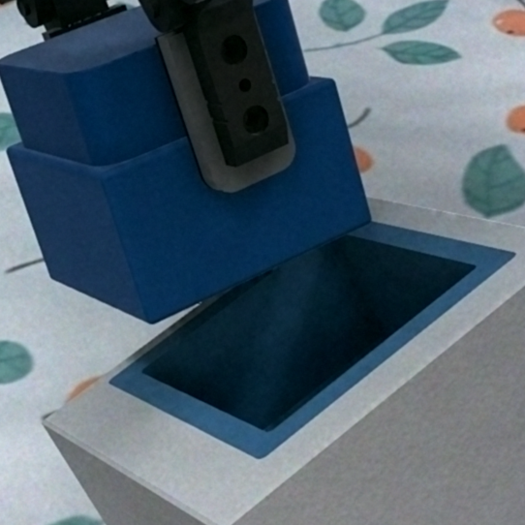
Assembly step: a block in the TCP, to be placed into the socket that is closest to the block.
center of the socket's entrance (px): (301, 321)
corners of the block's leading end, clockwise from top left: (49, 280), (251, 191), (375, 222), (151, 327)
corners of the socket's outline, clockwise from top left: (139, 371), (328, 230), (478, 265), (268, 433)
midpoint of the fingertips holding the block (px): (184, 158)
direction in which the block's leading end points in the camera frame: [0.27, 0.90, 0.35]
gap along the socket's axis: 16.0 mm
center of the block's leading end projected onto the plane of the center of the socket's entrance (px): (234, 304)

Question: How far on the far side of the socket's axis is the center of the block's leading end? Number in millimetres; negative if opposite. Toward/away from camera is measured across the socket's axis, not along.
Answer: 27.6

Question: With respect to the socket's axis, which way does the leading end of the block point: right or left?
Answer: left

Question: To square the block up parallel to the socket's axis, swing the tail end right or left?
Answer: left

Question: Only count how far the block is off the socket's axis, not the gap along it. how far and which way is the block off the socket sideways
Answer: 12.7 mm left

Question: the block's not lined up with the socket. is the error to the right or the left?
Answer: to the left

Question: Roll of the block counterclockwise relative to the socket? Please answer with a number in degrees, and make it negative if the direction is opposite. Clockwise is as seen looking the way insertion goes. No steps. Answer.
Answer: -1

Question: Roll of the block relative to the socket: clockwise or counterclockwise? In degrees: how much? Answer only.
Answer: 1° clockwise

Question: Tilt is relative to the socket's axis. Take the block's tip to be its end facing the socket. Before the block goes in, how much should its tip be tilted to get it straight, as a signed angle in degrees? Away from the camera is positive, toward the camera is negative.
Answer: +4°

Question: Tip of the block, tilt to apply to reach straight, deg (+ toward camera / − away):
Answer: -4°
